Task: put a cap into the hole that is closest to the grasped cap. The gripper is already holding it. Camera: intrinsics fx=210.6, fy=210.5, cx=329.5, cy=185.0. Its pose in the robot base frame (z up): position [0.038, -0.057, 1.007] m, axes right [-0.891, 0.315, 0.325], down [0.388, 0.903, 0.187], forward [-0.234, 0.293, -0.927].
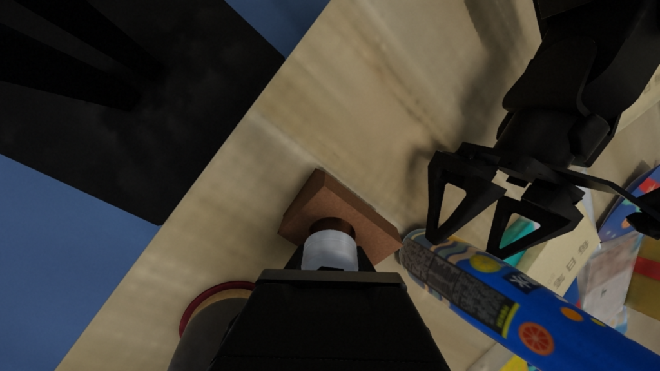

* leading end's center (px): [330, 248]
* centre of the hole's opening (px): [331, 236]
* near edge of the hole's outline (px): [332, 216]
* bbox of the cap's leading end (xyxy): [304, 229, 356, 265]
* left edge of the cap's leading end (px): [304, 247]
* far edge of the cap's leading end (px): [329, 265]
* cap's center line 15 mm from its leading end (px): [329, 264]
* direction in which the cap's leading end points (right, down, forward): [0.02, -0.54, 0.84]
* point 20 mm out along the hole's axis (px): [330, 253]
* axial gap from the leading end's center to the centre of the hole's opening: 22.7 mm
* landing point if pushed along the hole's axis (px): [331, 229]
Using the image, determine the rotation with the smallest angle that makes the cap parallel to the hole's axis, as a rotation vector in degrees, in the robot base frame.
[3, -1, -1]
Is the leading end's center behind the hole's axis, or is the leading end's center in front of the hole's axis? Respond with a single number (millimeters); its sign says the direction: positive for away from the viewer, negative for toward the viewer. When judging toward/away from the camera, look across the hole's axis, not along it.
-8.1
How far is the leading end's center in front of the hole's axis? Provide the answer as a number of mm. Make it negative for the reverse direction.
8.1
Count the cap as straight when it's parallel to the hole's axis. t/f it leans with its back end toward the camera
false
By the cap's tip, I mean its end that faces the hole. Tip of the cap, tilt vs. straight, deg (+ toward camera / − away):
4°
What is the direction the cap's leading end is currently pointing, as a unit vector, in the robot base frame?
[-0.42, -0.23, -0.88]
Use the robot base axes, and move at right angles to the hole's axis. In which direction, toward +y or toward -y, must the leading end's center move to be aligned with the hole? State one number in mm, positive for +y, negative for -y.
7.7
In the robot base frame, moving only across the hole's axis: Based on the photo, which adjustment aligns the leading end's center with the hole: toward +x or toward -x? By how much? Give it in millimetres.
+x, 1.4 mm
